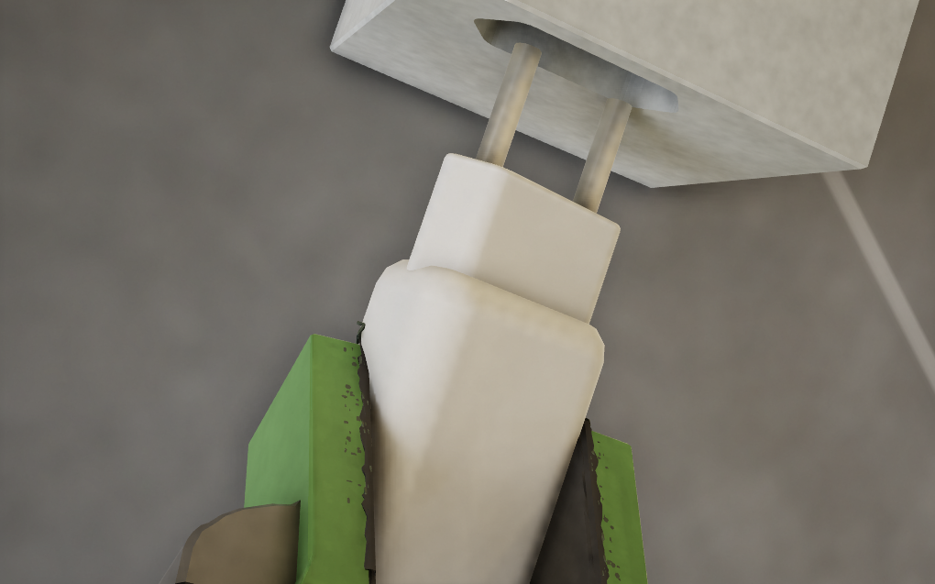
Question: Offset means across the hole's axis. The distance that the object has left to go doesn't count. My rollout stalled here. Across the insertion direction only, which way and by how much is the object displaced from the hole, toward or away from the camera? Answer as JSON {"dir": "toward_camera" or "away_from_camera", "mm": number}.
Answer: {"dir": "away_from_camera", "mm": 3.5}
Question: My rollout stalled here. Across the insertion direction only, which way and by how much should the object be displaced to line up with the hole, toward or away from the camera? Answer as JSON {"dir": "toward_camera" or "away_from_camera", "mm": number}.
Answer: {"dir": "toward_camera", "mm": 3.5}
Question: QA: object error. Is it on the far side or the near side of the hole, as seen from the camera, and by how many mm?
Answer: Far side, 3.5 mm
